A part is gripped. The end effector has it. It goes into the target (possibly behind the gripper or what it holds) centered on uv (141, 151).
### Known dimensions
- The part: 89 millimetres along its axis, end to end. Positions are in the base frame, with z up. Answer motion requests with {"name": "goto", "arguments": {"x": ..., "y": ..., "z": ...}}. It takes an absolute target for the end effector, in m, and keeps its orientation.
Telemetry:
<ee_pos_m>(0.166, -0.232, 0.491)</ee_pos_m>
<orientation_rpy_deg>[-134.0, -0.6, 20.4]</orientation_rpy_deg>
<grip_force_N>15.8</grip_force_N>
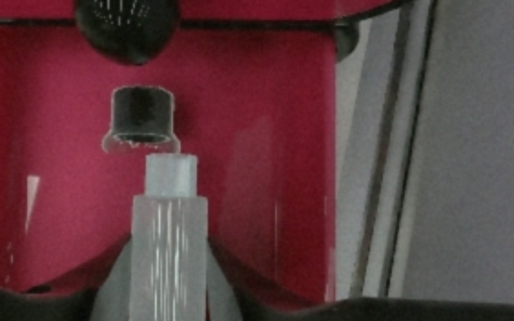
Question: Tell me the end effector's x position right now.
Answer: 0.166 m
